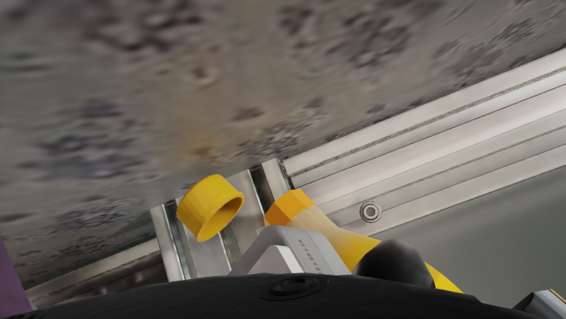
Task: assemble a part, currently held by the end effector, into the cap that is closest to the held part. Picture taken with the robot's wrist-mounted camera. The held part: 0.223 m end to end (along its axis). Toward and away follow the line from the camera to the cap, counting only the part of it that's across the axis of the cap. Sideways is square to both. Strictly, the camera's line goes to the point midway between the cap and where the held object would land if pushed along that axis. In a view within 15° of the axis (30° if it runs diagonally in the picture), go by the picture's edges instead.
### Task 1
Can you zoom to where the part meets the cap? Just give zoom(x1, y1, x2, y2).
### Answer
zoom(170, 100, 360, 290)
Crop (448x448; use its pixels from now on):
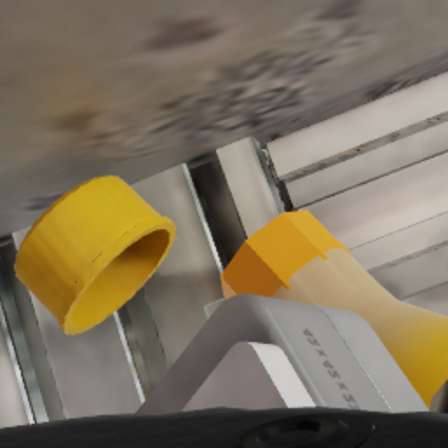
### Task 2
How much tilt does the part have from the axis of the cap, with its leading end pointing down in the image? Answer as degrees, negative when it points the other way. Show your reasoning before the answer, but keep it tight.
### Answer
Leading end at [264, 252]
10 mm back along its center line: [293, 283]
If it were straight, that would be at [297, 281]
The difference has a component of 4.0 px down in the image
At about 4.48 px/mm, that's 4.0 / 4.48 = 0.9 mm
Its back end leans asin(0.9 / 10) = 5° that way, so its leading end points up in the image
Final answer: -5
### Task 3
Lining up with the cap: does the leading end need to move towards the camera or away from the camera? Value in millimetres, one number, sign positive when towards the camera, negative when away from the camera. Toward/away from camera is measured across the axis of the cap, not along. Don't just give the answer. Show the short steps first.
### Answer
Leading end at [264, 252], cap at [122, 278]
Gap along the axis ≈ 16.8 mm
Pushed straight in, it lands at [212, 204]
Its miss has a component of 13.6 px away from the camera
Scale that way ≈ 1.24 px/mm
Offset = 13.6 / 1.24 = 11.0 mm
Final answer: 11.0
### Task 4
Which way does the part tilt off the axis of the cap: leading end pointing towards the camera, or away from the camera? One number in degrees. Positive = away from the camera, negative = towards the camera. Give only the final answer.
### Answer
9
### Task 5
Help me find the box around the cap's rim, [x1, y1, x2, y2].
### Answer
[70, 229, 169, 327]
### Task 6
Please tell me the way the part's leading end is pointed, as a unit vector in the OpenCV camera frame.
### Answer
[-0.64, -0.64, 0.43]
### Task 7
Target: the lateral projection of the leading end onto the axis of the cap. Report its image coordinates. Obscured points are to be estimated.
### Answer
[175, 332]
